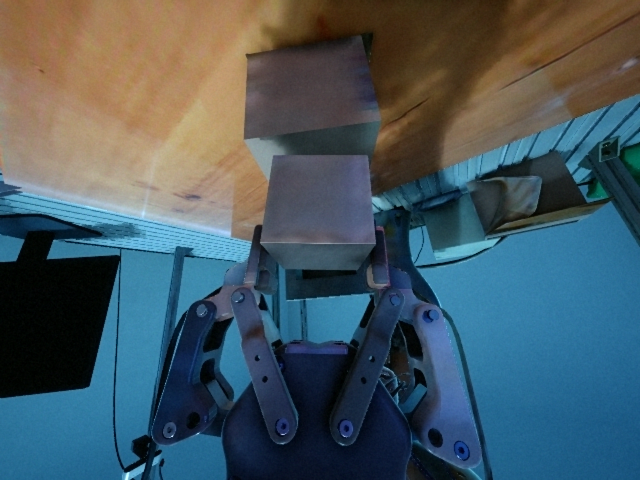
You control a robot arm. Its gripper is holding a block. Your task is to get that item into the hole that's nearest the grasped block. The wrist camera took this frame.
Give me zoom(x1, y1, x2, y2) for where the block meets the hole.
zoom(270, 170, 410, 310)
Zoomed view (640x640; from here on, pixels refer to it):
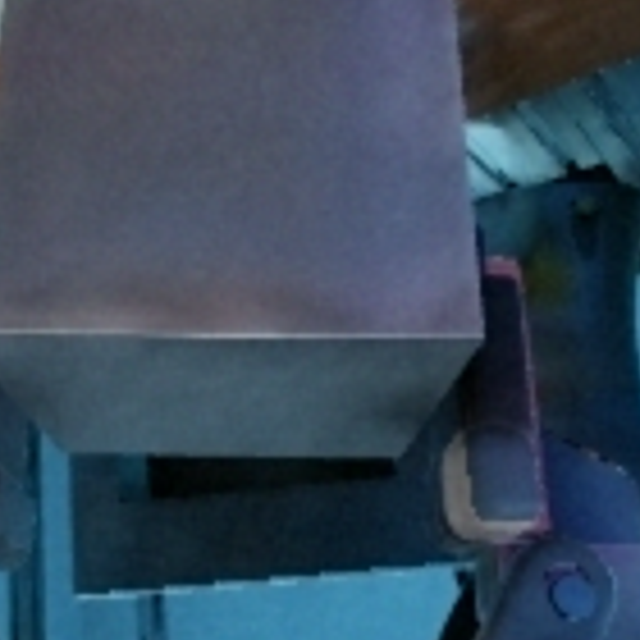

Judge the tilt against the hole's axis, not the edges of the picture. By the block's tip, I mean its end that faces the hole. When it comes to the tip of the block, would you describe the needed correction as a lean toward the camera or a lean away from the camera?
Away

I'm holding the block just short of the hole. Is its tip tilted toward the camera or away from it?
Toward the camera.

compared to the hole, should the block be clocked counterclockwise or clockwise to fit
counterclockwise

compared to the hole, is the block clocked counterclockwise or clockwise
clockwise

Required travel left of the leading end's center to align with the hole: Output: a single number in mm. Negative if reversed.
1.9

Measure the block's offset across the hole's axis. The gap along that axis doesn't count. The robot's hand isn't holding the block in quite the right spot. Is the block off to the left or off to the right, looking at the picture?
It's off to the right.

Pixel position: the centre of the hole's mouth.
[243, 355]

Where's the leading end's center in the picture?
[232, 300]

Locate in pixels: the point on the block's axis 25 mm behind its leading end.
[229, 238]

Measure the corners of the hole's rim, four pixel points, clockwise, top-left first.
[107, 248], [360, 217], [396, 476], [118, 503]

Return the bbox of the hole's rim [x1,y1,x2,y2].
[107, 217, 396, 503]

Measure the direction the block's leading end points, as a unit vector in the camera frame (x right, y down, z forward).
[0.02, 0.37, 0.93]

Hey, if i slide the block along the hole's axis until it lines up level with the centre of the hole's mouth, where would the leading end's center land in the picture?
[252, 354]

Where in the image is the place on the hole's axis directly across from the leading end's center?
[222, 301]
